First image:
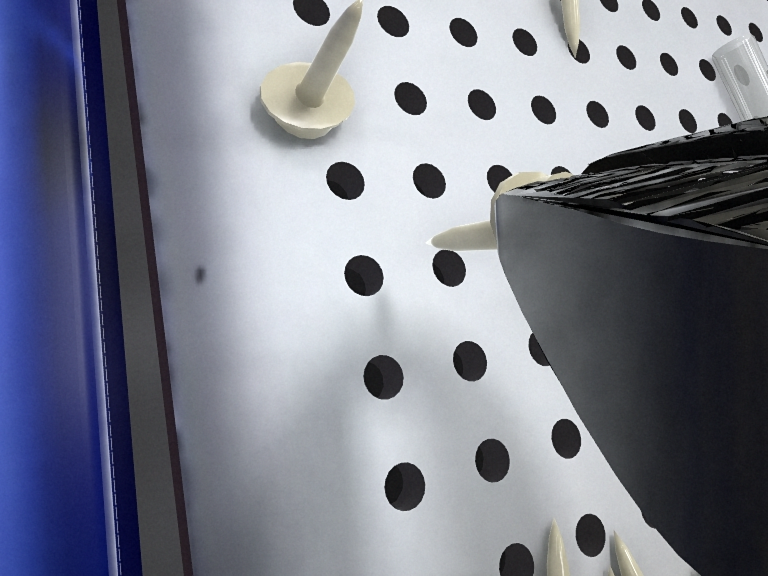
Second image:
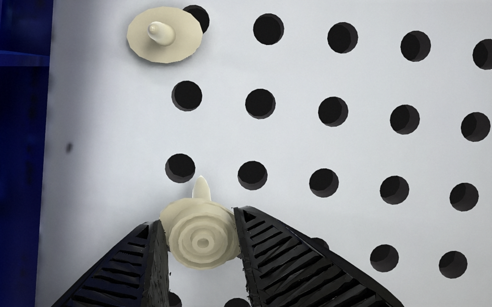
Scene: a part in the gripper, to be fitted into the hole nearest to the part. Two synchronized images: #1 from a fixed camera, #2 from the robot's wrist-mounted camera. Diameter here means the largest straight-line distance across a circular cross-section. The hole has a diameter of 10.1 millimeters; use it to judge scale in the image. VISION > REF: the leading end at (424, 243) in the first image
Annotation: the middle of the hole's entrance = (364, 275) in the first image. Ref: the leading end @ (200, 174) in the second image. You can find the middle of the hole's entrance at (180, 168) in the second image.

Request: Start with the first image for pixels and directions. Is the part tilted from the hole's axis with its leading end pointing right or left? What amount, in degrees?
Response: Left, 8°
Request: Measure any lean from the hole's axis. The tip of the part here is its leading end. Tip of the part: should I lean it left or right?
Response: Right.
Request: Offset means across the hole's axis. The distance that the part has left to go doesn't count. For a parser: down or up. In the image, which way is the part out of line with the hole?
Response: up
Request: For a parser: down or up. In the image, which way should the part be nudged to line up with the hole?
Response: down
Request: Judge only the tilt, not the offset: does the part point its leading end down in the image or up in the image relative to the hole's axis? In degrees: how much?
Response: Up, 14°
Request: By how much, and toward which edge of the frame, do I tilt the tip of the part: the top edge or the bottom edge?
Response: 14° toward the bottom edge
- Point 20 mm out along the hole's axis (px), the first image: (402, 249)
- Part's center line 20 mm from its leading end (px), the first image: (488, 235)
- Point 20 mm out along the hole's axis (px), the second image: (174, 179)
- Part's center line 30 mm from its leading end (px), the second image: (202, 225)
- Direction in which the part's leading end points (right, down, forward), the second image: [-0.09, -0.40, 0.91]
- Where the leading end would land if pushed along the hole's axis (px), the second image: (203, 165)
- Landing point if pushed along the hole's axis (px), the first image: (390, 265)
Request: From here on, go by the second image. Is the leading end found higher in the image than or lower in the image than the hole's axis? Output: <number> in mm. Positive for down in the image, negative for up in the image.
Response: -1
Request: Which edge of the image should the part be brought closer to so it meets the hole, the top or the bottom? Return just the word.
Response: bottom
